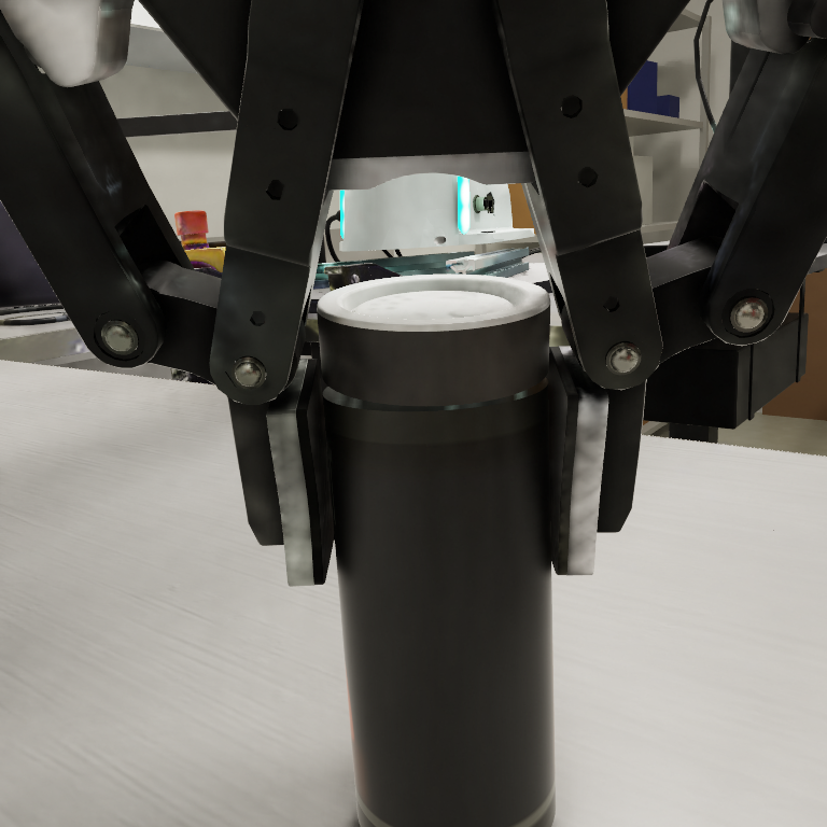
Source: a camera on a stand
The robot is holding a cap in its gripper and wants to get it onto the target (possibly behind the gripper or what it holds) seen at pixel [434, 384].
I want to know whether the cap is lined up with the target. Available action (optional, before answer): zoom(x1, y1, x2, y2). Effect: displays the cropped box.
zoom(290, 190, 670, 570)
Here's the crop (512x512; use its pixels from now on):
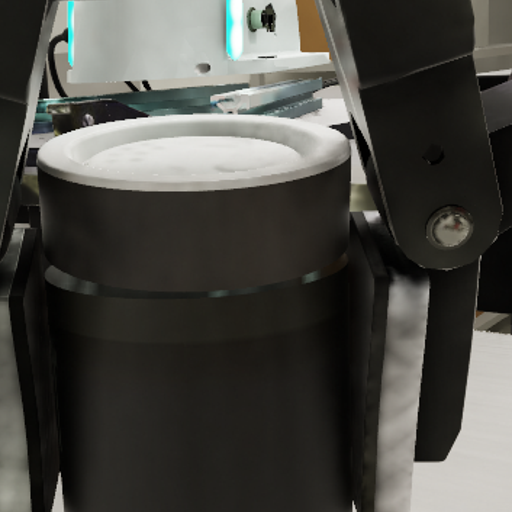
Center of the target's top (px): (195, 262)
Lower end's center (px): (195, 239)
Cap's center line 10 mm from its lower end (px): (193, 166)
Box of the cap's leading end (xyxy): [44, 199, 348, 291]
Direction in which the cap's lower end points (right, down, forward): [0.04, 0.93, 0.35]
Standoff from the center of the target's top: 3.0 mm
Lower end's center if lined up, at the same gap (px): (194, 240)
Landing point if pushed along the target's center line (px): (196, 262)
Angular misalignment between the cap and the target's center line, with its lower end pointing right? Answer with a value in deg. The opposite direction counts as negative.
-1
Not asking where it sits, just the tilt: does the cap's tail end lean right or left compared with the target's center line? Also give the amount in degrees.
Right, 1 degree
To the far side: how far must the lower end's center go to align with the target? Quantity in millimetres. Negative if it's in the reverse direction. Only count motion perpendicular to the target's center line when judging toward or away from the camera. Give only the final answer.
-0.5
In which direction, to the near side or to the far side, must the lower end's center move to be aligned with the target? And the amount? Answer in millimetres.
Near side, 0.5 mm
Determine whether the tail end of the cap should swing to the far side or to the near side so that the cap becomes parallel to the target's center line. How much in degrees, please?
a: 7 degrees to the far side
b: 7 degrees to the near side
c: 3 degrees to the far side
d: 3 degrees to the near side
a
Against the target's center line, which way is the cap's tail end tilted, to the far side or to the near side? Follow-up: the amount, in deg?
Near side, 7 degrees
